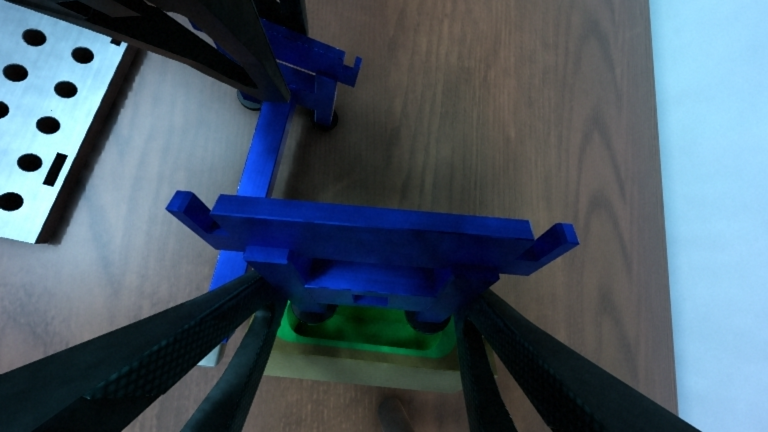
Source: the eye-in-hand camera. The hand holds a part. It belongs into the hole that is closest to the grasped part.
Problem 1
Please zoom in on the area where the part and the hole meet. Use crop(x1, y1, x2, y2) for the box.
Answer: crop(210, 40, 530, 360)
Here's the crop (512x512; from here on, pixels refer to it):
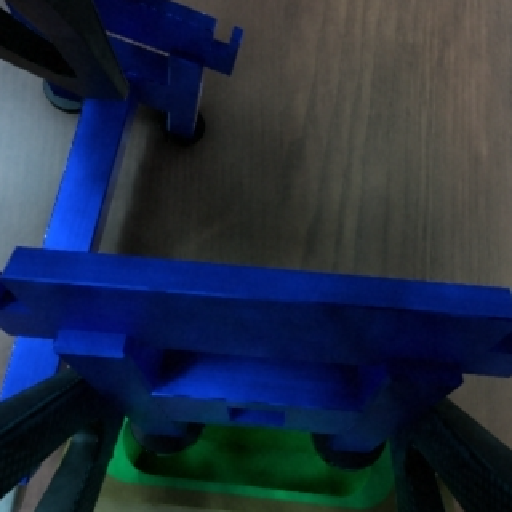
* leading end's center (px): (258, 424)
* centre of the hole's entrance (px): (252, 442)
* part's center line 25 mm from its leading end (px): (259, 400)
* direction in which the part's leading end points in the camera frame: [-0.05, 0.53, 0.85]
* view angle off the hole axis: 21°
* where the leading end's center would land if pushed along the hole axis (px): (254, 436)
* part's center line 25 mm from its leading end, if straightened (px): (274, 384)
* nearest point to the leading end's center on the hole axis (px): (256, 430)
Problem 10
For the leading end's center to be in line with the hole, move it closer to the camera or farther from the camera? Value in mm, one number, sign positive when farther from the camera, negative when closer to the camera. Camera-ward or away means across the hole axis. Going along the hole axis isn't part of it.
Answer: -2
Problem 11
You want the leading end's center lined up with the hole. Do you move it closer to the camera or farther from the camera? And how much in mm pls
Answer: 2 mm closer
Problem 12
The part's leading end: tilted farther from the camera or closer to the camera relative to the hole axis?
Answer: farther
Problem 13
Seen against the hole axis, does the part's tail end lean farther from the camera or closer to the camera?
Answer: closer
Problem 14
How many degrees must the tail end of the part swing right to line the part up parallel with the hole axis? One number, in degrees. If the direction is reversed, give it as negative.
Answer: 4
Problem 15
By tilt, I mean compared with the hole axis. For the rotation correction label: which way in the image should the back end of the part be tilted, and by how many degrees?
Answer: Right, 4°
